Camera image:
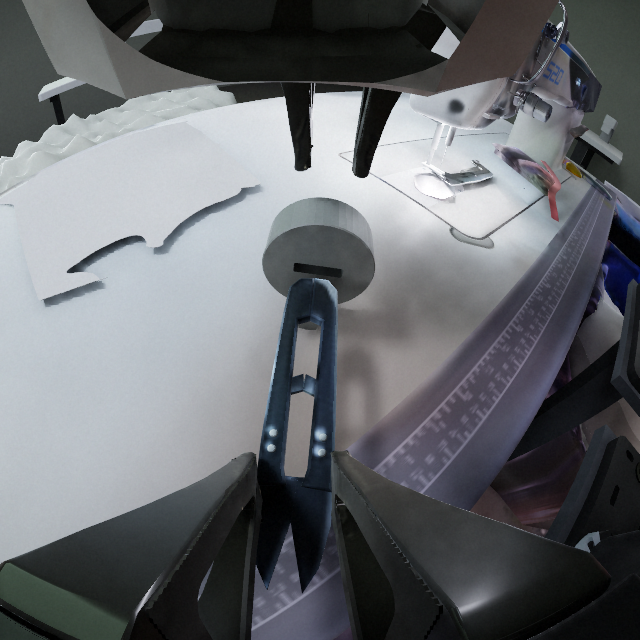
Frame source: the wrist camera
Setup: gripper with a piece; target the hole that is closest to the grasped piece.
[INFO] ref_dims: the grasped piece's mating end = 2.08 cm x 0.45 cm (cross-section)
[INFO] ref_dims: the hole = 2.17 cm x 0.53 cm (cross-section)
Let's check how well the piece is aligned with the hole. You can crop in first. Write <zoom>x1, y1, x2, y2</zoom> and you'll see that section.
<zoom>220, 160, 480, 420</zoom>
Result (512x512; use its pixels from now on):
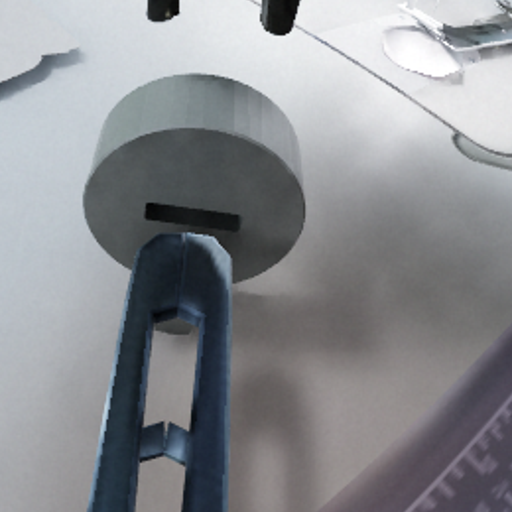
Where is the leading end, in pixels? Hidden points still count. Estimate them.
[185, 238]
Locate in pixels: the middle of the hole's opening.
[193, 217]
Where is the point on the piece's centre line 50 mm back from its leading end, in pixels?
[164, 446]
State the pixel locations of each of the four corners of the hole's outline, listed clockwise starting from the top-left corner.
[145, 201], [243, 215], [239, 232], [143, 219]
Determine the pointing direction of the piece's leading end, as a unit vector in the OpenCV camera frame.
[0.06, -0.79, 0.61]
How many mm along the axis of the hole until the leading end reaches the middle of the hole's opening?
3.9 mm
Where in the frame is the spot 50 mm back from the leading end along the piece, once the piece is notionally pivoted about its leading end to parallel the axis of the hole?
[166, 447]
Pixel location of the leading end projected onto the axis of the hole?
[192, 229]
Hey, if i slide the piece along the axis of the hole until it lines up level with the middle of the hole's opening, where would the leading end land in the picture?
[186, 226]
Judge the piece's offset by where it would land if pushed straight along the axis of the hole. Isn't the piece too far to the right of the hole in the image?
No
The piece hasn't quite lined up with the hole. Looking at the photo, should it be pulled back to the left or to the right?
It should be pulled back to the right.
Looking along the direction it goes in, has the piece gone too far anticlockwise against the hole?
Yes
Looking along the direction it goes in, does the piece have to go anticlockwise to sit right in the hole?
No
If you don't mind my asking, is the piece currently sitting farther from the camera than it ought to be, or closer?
farther
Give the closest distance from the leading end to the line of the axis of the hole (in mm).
3.2 mm
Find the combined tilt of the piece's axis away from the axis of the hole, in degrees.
0 deg
